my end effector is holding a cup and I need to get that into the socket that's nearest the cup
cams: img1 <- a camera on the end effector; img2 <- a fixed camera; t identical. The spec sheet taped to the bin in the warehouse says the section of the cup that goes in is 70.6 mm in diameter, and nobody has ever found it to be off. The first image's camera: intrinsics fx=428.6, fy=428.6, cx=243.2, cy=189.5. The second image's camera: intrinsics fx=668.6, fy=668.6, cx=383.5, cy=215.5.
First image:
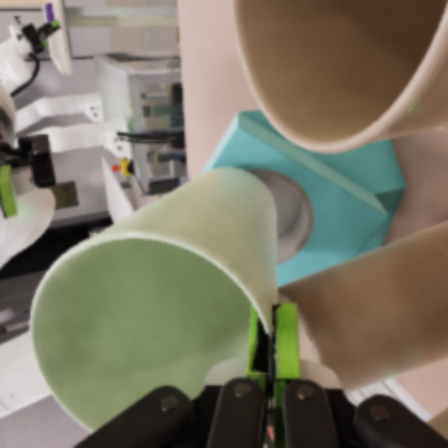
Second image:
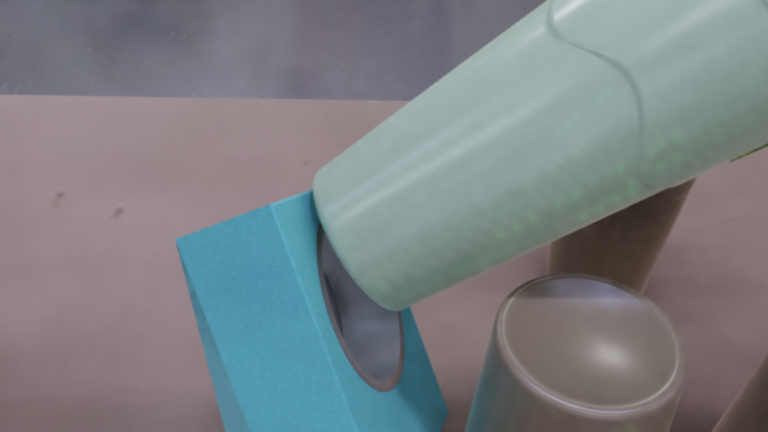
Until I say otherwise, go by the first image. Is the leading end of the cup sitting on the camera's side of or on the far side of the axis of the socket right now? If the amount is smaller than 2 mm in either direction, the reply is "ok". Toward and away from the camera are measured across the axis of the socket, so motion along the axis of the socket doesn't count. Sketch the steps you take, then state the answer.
The first image: leading end at [229, 212], socket at [258, 221]
The second image: leading end at [359, 240], socket at [364, 295]
Let g be the gap along the axis, d the offset away from the first image's camera, and s the offset to the right in the first image
s ≈ -20.7 mm
In the first image it looks -7.3 mm out along the axis: 0.46 g + 0.89 d + 0.06 s = -7.3
In the second image it looks 4.3 mm out along the axis: 0.93 g - 0.27 d + 0.24 s = 4.3
Solving: g = 6.9 mm, d = -10.4 mm
=> Camera's side
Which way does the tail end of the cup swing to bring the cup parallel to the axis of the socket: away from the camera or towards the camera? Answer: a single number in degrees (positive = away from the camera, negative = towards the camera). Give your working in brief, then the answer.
Leading end at [229, 212]
50 mm back along its center line: [214, 238]
If it were straight, that would be at [226, 249]
The difference has a component of 10.4 px towards the camera
At about 1.47 px/mm, that's 10.4 / 1.47 = 7.1 mm
Its tail end leans asin(7.1 / 50) = 8° that way, so its leading end points away from the camera
=> 8
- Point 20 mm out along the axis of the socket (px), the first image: [259, 234]
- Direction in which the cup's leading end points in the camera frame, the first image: [0.14, -0.25, 0.96]
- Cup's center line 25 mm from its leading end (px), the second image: [409, 210]
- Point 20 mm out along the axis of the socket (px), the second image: [407, 282]
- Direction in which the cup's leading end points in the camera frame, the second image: [-0.83, 0.49, 0.27]
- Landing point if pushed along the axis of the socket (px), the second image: [344, 245]
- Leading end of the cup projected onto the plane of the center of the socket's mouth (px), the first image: [229, 208]
